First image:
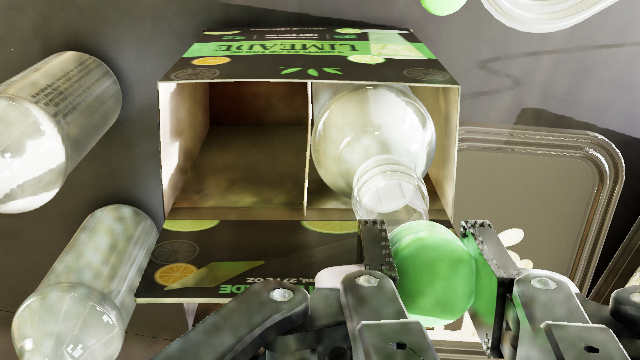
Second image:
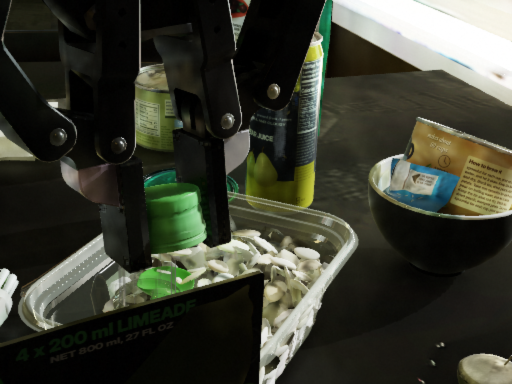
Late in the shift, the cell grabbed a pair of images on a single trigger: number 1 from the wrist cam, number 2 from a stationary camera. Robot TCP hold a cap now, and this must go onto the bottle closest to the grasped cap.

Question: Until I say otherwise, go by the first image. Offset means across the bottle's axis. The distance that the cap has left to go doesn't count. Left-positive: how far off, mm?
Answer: -3.2 mm

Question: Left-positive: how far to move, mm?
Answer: 3.2 mm

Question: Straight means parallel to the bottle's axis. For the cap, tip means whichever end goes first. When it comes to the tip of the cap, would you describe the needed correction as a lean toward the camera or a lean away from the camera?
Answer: Toward

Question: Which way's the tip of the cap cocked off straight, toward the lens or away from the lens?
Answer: Away

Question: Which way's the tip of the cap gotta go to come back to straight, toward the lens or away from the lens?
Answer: Toward

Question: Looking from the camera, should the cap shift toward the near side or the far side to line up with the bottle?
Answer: Near side

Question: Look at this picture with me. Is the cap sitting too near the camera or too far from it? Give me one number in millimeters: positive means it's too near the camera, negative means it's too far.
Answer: -7.3 mm

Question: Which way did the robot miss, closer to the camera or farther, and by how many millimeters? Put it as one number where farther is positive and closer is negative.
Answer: +7.3 mm
